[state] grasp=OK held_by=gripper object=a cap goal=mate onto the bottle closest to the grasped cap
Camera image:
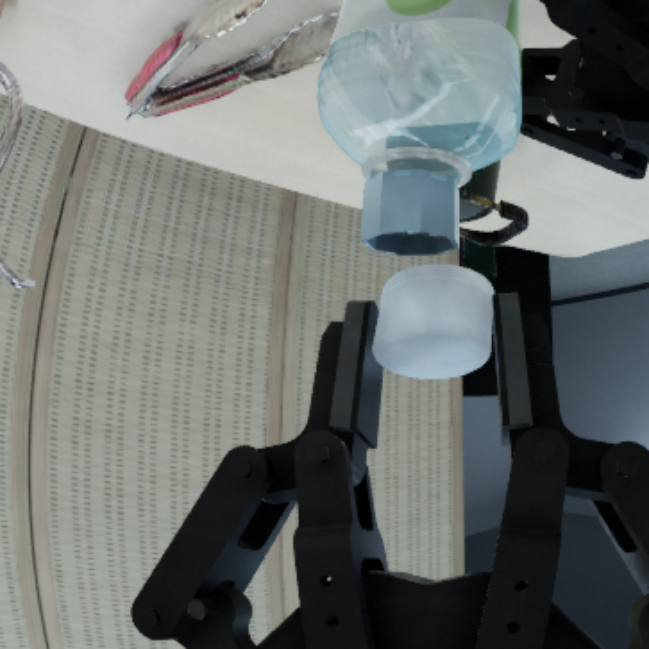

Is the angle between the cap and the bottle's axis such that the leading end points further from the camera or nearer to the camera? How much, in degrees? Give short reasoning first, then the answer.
If it were straight, the cap would be seen about 82° from end-on
It's seen about 58° from end-on
Its tail end leans 82 - 58 = 24° nearer to the camera, so its leading end points further from the camera
=> further, 24 degrees
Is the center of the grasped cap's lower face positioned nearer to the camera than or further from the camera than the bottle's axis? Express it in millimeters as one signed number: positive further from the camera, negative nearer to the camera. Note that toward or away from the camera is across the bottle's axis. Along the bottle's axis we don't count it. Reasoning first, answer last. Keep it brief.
Leading end at (438, 295), bottle at (410, 244)
Gap along the axis ≈ 12.4 mm
Pushed straight on, it lands at (438, 254)
Its miss has a component of 8.9 px further from the camera
Scale that way ≈ 0.84 px/mm
Offset = 8.9 / 0.84 = 10.6 mm
=> +10.6
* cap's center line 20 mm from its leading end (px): (437, 358)
